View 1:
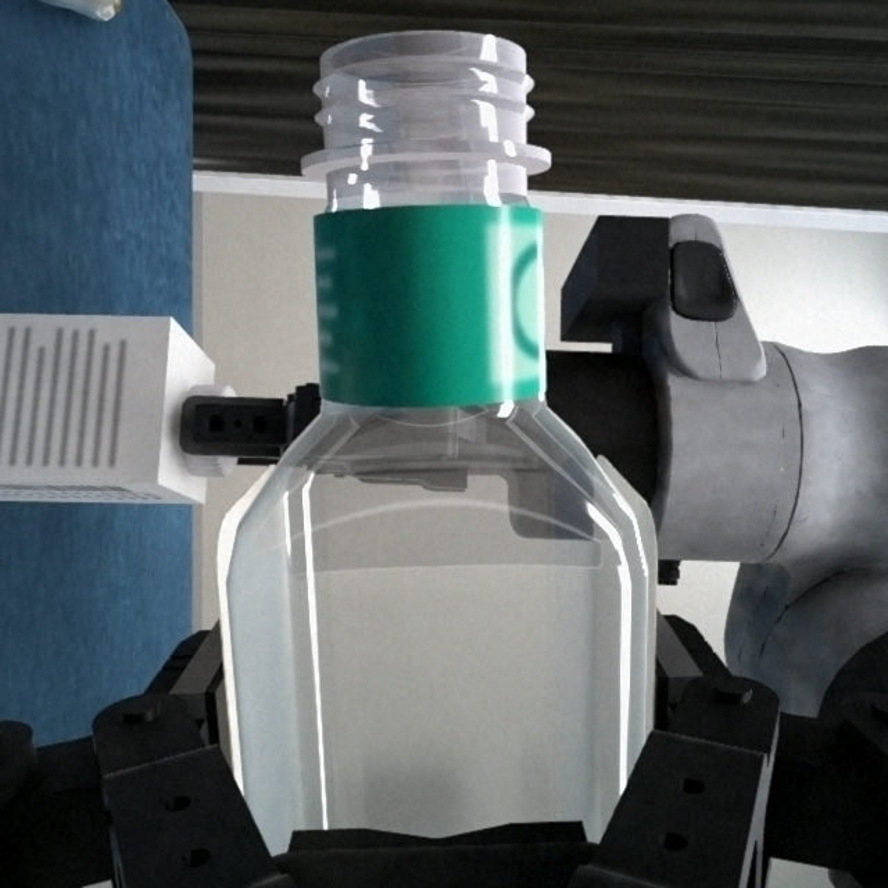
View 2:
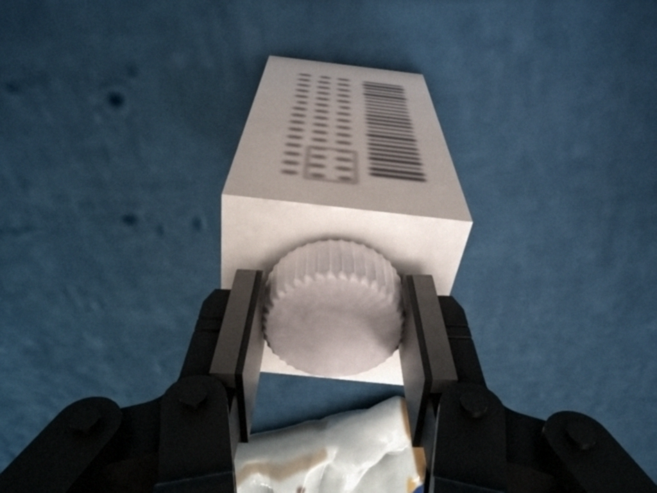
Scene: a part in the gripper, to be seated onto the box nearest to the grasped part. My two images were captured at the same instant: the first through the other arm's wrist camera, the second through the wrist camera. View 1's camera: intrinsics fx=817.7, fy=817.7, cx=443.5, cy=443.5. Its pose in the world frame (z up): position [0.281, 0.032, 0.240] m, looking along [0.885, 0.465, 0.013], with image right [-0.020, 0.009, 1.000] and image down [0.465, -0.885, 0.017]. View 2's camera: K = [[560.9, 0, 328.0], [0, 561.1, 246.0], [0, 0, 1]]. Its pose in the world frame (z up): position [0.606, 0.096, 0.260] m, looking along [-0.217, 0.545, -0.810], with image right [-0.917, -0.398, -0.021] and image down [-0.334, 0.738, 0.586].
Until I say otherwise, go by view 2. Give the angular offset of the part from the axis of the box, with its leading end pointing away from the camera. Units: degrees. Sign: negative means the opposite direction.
0

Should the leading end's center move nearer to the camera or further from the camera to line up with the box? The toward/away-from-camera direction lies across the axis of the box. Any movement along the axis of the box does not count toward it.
further
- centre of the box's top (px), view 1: (189, 417)
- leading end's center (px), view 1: (195, 430)
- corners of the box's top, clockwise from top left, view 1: (171, 316), (214, 364), (205, 504), (157, 483)
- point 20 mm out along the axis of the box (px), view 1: (239, 418)
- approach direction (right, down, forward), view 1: [-1.00, -0.02, -0.01]
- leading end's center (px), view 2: (333, 294)
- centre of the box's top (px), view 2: (333, 302)
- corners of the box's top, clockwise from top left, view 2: (220, 193), (473, 221), (420, 387), (220, 368)
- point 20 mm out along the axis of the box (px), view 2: (332, 356)
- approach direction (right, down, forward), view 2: [0.02, -0.59, 0.81]
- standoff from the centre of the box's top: 2.6 mm
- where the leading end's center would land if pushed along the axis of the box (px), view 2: (333, 288)
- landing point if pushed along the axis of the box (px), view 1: (188, 430)

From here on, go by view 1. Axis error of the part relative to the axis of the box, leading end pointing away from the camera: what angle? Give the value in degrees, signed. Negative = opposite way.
+1
